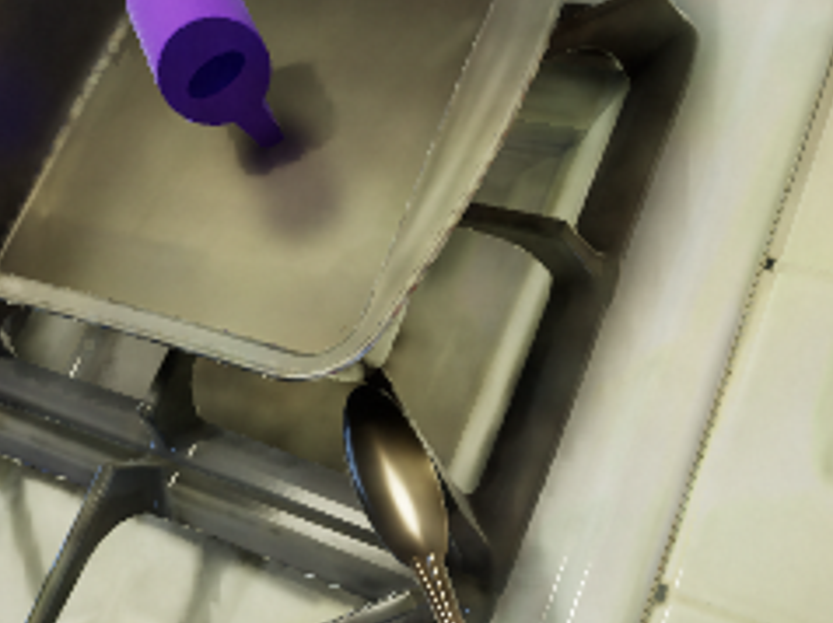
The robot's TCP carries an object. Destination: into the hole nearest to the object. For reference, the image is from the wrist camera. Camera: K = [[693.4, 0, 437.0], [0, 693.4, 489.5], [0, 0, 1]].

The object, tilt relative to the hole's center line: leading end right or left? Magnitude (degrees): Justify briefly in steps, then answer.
Leading end at x=357, y=386
50 mm back along its center line: x=419, y=540
If it were straight, that would be at x=427, y=541
The difference has a component of 7.1 px left
At about 3.9 px/mm, that's 7.1 / 3.9 = 1.8 mm
Its back end leans asin(1.8 / 50) = 2° that way, so its leading end points right
So: right, 2 deg
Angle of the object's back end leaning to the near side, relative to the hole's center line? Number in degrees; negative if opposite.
4
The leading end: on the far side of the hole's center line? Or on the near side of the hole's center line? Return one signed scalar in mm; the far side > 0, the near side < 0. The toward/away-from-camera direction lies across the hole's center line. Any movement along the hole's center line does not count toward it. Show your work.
Leading end at x=357, y=386, hole at x=216, y=74
Gap along the axis ≈ 121.1 mm
Pushed straight in, it lands at x=228, y=103
Its miss has a component of 30.9 px to the far side
Scale that way ≈ 2.85 px/mm
Offset = 30.9 / 2.85 = 10.8 mm
So: 10.8
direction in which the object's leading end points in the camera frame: [-0.36, -0.84, 0.40]
